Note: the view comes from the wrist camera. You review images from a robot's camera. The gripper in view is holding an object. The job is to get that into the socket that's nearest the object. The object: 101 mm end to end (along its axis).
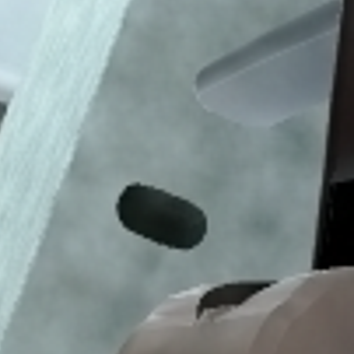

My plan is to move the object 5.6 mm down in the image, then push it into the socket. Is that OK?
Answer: Not yet. Tilt the object's tail end 9° towards the camera, pivoting on its leading end. Then make that move, and guide it straight in.
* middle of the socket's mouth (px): (161, 217)
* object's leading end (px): (224, 103)
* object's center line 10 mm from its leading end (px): (292, 68)
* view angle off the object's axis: 31°
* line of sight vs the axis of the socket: 19°
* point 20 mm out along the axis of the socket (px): (244, 180)
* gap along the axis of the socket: 22.4 mm
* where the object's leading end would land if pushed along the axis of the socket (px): (134, 153)
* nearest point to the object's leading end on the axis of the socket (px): (256, 175)
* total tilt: 9°
